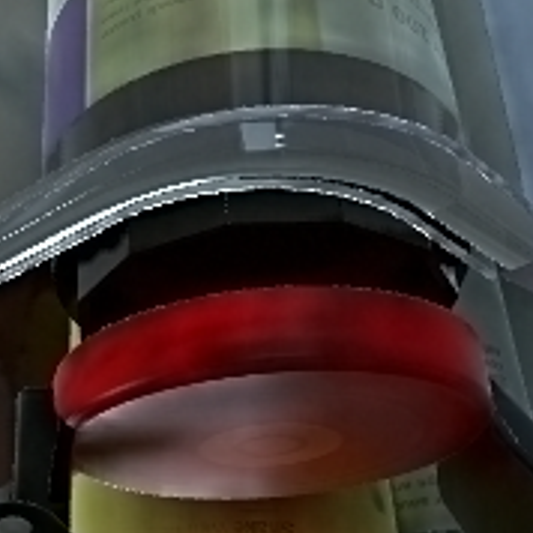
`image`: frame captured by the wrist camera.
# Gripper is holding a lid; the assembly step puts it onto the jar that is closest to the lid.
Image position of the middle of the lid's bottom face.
(261, 376)

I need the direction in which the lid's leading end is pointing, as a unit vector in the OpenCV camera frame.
[-0.02, -0.88, 0.48]

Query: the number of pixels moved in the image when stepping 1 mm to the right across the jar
6.6

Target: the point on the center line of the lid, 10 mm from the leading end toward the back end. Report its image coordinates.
(269, 439)

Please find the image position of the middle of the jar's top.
(261, 324)

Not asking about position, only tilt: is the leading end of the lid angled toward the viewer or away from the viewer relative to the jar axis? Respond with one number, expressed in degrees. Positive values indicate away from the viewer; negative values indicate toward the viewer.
-3.3

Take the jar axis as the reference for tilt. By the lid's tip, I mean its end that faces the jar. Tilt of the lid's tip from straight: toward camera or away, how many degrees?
Toward, 3.3°

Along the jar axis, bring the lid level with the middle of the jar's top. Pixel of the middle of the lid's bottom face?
(257, 338)

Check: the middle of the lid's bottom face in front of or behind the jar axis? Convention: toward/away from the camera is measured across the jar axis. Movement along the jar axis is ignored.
Behind

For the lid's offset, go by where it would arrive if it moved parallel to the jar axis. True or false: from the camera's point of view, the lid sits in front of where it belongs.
False

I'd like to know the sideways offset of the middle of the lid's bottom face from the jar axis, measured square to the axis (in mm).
4.8 mm
